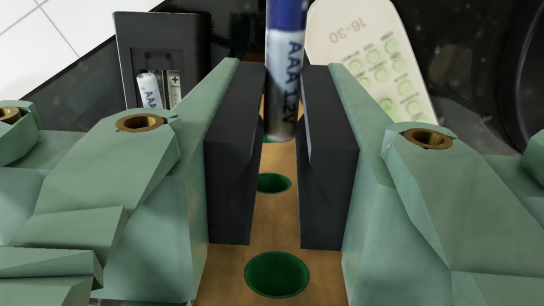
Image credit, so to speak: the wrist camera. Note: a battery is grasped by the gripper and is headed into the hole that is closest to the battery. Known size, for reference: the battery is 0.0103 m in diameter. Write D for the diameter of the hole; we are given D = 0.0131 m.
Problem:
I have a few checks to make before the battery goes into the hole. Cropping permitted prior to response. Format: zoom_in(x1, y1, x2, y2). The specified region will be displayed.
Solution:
zoom_in(140, 0, 370, 230)
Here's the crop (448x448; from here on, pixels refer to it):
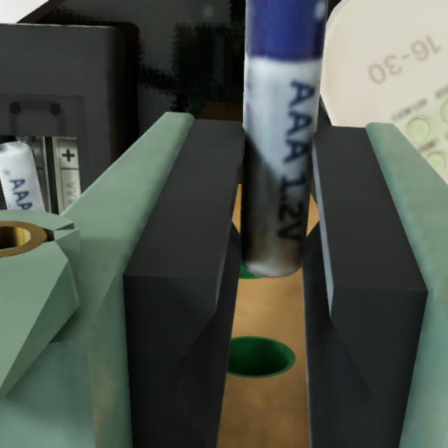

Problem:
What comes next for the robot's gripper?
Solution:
Swing the battery's tail end 12 deg away from the viewer, pivoting on its leading end. Move the battery 2 mm to the left. Then guide it straight in.
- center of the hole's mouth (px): (252, 355)
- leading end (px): (271, 263)
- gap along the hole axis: 17 mm
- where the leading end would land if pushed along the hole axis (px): (266, 355)
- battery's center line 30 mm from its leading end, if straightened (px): (282, 65)
